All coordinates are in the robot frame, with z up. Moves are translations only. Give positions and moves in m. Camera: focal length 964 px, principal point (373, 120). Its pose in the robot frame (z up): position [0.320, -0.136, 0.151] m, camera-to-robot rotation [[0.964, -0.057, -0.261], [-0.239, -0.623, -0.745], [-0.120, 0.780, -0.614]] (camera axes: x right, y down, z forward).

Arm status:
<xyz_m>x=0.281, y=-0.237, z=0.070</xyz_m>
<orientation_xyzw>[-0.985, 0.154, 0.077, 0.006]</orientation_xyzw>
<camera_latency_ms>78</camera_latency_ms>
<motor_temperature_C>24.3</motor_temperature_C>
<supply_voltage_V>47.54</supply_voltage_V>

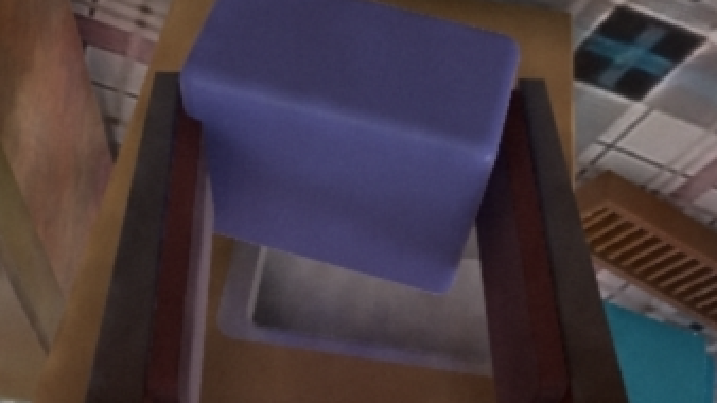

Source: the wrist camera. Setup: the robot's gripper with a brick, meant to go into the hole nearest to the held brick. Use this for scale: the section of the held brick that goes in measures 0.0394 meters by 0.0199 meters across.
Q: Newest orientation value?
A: [-0.985, 0.154, 0.077, 0.006]
